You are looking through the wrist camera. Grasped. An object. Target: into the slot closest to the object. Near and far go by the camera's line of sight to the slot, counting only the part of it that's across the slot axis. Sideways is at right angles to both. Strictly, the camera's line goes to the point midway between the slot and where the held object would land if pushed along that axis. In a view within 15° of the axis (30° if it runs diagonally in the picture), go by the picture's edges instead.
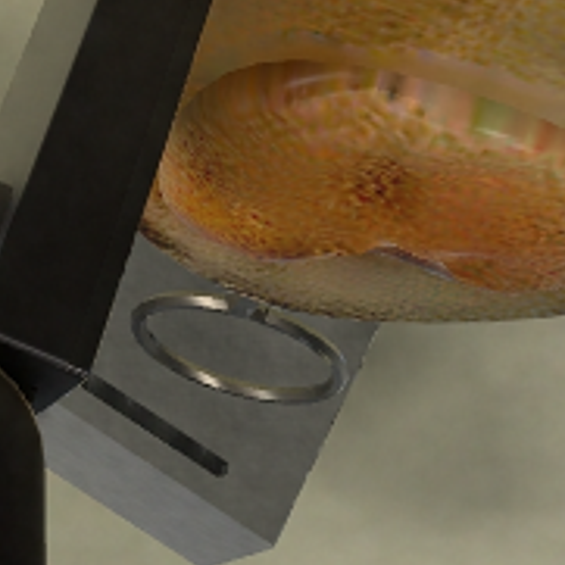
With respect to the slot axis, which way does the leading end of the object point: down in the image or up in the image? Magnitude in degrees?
1° down

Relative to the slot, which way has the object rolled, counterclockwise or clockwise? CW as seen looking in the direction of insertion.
Counterclockwise

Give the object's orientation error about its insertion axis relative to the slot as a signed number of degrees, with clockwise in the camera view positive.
-11°

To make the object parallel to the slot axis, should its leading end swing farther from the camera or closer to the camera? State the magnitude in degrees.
1° farther

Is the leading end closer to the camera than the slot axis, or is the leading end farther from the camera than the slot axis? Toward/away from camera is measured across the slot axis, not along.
Farther
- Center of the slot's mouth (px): (142, 417)
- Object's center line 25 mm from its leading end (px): (280, 321)
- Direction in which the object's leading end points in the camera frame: [-0.36, 0.40, 0.84]
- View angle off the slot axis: 22°
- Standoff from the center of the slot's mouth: 13.1 mm
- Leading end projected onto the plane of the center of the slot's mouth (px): (162, 399)
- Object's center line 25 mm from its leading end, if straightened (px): (280, 326)
